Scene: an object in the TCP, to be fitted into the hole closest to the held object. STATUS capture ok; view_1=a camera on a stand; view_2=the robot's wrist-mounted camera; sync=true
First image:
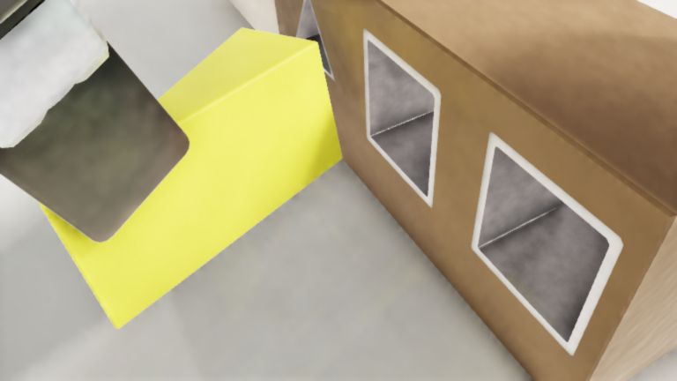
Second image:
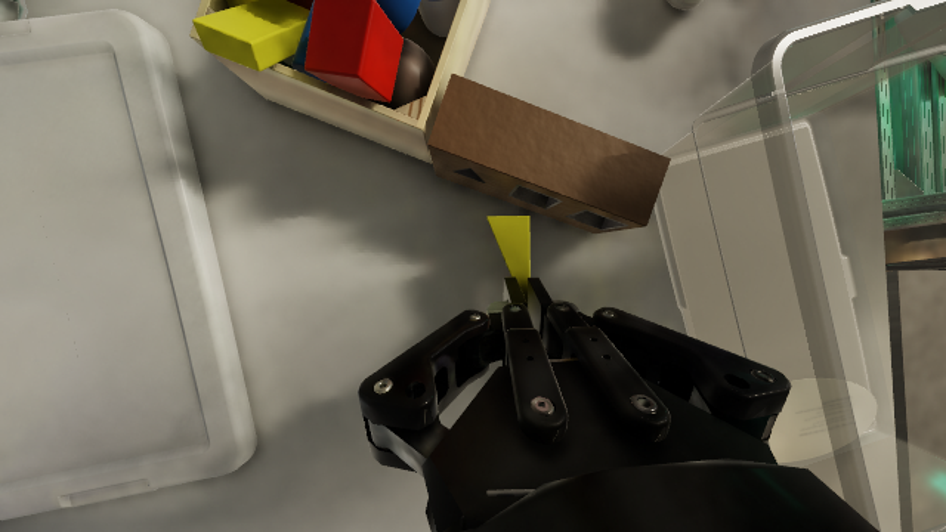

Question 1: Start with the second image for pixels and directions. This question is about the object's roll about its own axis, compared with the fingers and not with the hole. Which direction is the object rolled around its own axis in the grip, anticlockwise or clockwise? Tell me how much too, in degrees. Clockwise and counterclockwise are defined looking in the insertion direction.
anticlockwise, 8°
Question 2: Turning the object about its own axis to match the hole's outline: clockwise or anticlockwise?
clockwise
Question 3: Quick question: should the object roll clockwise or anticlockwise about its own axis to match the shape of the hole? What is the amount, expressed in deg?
clockwise, 12°
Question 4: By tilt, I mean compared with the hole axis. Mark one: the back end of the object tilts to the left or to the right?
right
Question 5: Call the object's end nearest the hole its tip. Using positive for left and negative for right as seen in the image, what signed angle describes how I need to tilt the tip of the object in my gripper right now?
-19°
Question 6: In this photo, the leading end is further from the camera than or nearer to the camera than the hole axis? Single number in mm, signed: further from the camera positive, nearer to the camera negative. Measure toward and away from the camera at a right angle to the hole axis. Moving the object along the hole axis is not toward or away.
-10.4
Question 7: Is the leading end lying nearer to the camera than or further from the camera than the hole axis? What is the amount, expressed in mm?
nearer, 10.4 mm
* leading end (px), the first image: (292, 92)
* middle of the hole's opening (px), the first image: (398, 119)
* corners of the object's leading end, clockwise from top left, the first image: (241, 26), (318, 39), (344, 158), (272, 133)
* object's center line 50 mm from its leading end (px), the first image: (96, 211)
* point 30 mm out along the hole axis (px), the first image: (283, 165)
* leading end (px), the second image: (508, 219)
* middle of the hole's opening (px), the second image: (533, 198)
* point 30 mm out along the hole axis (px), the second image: (518, 240)
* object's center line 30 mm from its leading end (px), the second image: (508, 266)
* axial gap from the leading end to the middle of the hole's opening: 20.7 mm
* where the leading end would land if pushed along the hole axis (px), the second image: (519, 188)
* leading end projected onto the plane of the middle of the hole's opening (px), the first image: (370, 64)
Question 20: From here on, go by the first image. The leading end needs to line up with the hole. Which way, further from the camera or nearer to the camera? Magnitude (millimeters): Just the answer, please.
nearer, 3.8 mm
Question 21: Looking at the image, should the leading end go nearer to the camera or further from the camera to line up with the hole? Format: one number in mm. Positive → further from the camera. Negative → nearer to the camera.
-3.8
